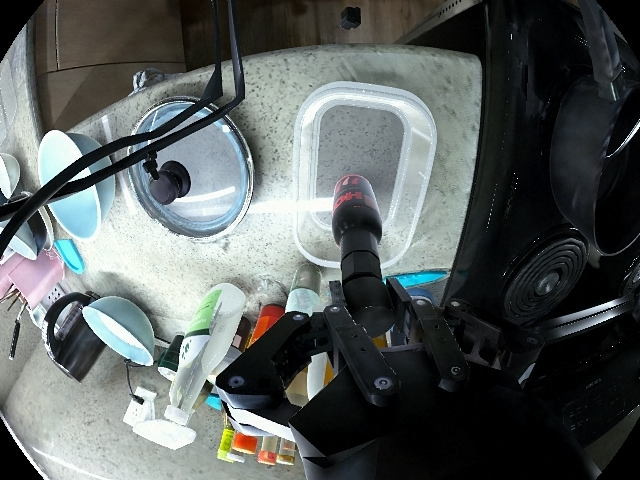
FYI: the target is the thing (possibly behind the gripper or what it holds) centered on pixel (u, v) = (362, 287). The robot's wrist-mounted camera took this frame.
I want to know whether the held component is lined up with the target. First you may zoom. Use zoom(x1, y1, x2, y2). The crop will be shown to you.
zoom(300, 240, 400, 340)
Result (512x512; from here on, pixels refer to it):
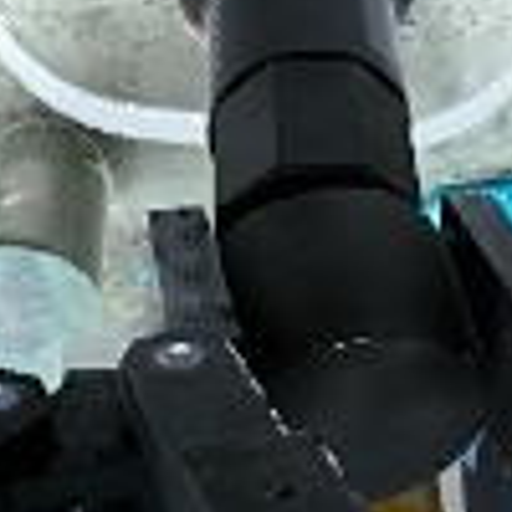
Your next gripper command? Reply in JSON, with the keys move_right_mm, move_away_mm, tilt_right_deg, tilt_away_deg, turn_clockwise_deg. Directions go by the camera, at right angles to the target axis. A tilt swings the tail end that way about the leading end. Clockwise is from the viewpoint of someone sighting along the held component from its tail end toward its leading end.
{"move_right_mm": -0.1, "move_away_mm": -4.9, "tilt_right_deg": -7, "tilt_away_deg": 2, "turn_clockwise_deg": 0}
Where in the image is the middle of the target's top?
[317, 241]
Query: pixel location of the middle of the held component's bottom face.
[321, 285]
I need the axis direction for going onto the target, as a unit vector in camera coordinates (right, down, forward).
[0.08, -0.55, 0.83]
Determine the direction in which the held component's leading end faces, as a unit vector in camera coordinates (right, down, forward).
[-0.04, -0.52, 0.86]
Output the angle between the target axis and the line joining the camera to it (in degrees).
45 degrees
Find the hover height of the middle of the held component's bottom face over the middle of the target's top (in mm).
3 mm
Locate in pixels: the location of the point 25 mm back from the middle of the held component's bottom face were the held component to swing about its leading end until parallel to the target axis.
[329, 435]
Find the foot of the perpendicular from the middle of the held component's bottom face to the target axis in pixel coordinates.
[319, 259]
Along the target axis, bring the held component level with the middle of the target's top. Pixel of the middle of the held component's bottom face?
[320, 267]
